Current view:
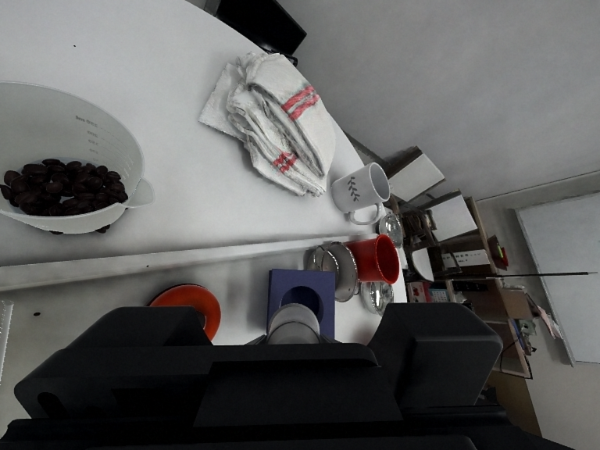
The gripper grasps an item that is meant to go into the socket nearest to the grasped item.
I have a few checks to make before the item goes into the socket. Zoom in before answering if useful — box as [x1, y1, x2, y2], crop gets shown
[240, 250, 380, 390]
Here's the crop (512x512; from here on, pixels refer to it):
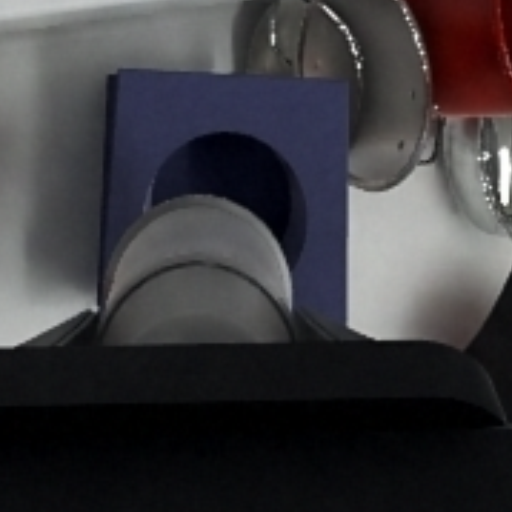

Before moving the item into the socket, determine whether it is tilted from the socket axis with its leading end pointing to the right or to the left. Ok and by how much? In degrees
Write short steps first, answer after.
Leading end at (197,293)
30 mm back along its center line: (197,334)
If it were straight, that would be at (198,332)
The difference has a component of 1.2 px to the left
At about 4.85 px/mm, that's 1.2 / 4.85 = 0.2 mm
Its rear end leans asin(0.2 / 30) = 0° that way
Answer: 0°

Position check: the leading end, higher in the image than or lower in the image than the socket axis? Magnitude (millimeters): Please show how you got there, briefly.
Leading end at (197,293), socket at (225,217)
Gap along the axis ≈ 40.9 mm
Pushed straight in, it lands at (197,257)
Its miss has a component of 39.6 px toward the bottom of the picture
Scale that way ≈ 3.56 px/mm
Offset = 39.6 / 3.56 = 11.1 mm
Answer: lower, 11.1 mm

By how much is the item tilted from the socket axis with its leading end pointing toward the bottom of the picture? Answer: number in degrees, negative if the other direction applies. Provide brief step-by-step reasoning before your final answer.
Leading end at (197,293)
30 mm back along its center line: (197,334)
If it were straight, that would be at (198,332)
The difference has a component of 2.6 px toward the bottom of the picture
At about 5.41 px/mm, that's 2.6 / 5.41 = 0.5 mm
Its rear end leans asin(0.5 / 30) = 1° that way, so its leading end points toward the top of the picture
Answer: -1
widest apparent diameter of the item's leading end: 205 px
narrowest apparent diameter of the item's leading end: 186 px
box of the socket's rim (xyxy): [143, 131, 307, 308]
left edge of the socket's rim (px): (143,218)
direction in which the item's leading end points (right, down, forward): [-0.03, 0.24, 0.97]
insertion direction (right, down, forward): [-0.03, 0.25, 0.97]
